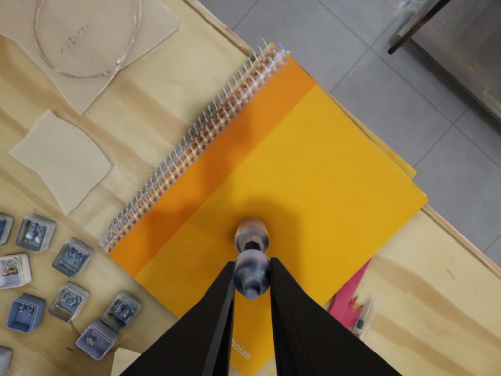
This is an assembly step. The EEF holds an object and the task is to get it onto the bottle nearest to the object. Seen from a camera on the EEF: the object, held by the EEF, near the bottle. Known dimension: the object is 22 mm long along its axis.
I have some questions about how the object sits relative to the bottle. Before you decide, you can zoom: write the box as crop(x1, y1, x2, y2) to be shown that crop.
crop(200, 210, 300, 310)
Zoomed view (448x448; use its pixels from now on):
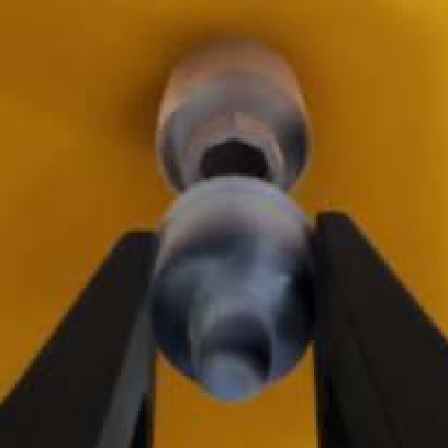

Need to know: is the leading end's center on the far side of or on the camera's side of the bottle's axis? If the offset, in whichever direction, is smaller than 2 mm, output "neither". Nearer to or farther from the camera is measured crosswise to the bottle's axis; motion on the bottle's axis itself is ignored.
neither

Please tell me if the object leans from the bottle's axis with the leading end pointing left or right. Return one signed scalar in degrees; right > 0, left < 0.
+0.5

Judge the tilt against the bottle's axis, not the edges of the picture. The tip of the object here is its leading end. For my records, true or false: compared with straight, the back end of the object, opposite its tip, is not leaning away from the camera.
False

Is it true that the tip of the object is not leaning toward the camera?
No
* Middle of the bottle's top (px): (233, 177)
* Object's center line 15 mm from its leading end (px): (234, 330)
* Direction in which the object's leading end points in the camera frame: [0.02, -0.13, 0.99]
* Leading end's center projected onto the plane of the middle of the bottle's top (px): (237, 180)
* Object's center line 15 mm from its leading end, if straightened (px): (236, 317)
